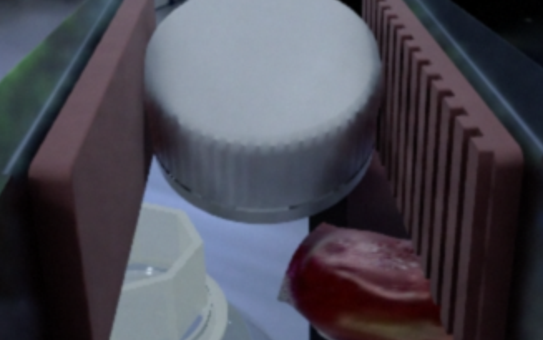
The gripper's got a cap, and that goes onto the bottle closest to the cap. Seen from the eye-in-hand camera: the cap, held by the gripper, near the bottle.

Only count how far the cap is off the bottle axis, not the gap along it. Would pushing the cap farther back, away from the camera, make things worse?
No
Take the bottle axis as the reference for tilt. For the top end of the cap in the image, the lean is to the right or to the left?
left
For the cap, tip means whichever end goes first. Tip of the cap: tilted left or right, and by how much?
Right by 2°
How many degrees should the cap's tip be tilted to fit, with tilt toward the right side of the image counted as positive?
-2°
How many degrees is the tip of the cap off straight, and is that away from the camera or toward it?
23°, away from the camera
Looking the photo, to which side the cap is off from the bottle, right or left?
Right
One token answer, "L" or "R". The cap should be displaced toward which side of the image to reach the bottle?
L
